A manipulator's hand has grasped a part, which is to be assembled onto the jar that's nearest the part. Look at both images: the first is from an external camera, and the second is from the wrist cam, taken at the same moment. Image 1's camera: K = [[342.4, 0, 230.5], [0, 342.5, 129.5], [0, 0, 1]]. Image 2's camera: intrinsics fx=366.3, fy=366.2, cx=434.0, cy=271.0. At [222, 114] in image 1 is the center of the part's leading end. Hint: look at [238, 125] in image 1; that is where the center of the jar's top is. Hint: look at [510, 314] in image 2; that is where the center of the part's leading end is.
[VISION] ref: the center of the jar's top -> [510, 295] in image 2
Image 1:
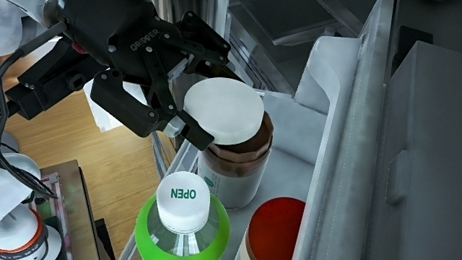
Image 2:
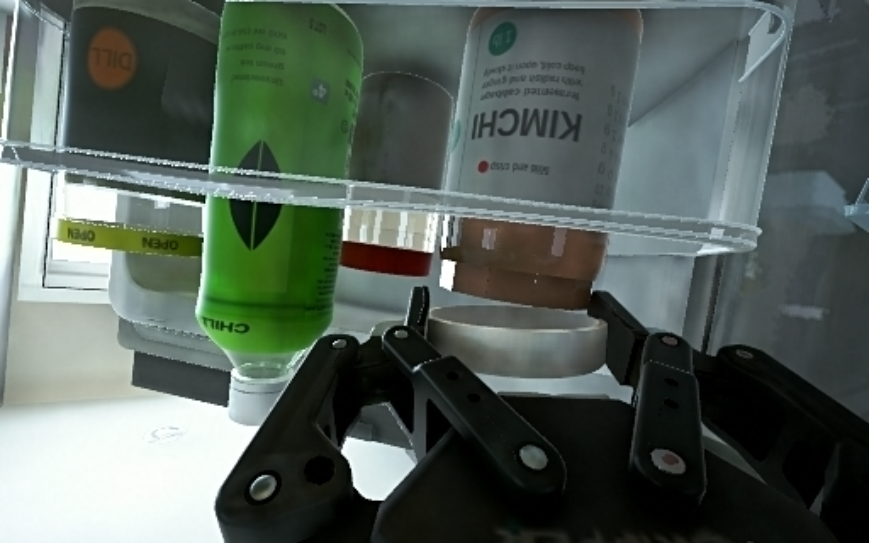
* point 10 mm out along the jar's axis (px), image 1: [240, 118]
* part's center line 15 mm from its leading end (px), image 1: [224, 103]
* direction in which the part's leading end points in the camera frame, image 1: [-0.13, 0.67, 0.73]
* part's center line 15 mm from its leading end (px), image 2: [509, 350]
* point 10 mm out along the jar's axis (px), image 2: [507, 316]
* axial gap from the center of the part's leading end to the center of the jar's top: 0.0067 m
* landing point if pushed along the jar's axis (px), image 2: [512, 299]
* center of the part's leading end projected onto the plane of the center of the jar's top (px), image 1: [222, 119]

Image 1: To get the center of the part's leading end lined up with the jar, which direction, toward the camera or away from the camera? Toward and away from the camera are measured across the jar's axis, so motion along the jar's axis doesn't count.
toward

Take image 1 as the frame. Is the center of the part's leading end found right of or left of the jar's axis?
left

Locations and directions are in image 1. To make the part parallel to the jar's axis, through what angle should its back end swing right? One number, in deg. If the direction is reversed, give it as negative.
-1

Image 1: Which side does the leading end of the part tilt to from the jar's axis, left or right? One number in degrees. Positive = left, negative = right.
+1

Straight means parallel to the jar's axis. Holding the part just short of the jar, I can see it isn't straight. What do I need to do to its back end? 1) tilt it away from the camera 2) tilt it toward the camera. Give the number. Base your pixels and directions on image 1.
2

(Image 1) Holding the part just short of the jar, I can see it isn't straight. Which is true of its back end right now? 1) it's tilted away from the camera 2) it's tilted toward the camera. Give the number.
1

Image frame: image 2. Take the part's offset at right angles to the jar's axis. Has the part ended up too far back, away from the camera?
No

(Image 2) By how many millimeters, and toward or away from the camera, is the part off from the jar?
17.2 mm toward the camera.
